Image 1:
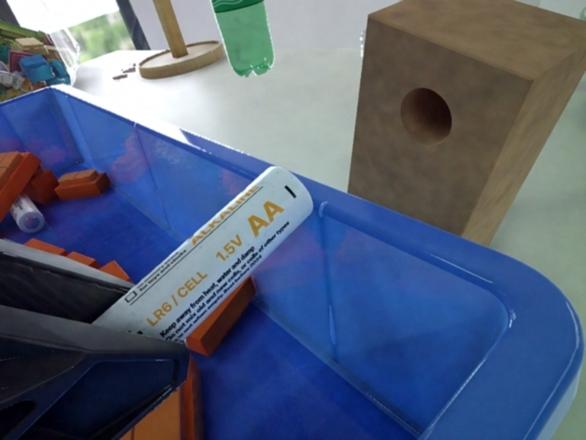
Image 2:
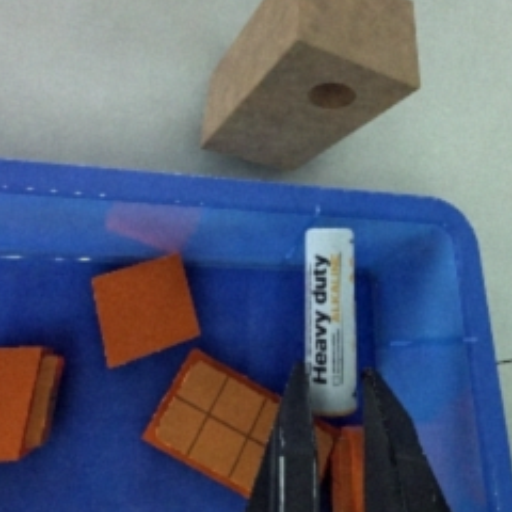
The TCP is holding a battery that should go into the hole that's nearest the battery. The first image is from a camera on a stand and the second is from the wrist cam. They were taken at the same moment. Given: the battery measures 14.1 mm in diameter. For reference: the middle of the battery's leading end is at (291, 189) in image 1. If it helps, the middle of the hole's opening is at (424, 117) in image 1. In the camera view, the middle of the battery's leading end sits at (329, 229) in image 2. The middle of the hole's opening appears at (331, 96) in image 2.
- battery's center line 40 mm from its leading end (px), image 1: (153, 318)
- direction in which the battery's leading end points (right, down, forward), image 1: [0.66, -0.65, 0.38]
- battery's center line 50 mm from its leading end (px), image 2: (331, 413)
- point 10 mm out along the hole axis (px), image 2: (331, 121)
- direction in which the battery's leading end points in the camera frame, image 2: [0.00, -0.97, 0.24]
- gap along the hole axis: 48.5 mm
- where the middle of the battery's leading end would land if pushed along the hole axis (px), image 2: (330, 93)
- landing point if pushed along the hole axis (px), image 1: (422, 110)
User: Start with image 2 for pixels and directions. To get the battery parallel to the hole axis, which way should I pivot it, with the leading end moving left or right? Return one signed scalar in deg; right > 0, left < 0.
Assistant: +1
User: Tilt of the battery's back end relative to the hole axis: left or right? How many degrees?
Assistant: right, 1°
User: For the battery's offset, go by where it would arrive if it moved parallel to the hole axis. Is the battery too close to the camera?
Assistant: Yes.
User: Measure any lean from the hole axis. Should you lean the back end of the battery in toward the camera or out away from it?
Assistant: toward
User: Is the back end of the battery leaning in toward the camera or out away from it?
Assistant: away
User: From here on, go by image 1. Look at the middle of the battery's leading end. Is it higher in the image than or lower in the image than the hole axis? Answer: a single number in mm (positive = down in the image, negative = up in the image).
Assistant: -2.1
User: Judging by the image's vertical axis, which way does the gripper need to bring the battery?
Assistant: Down
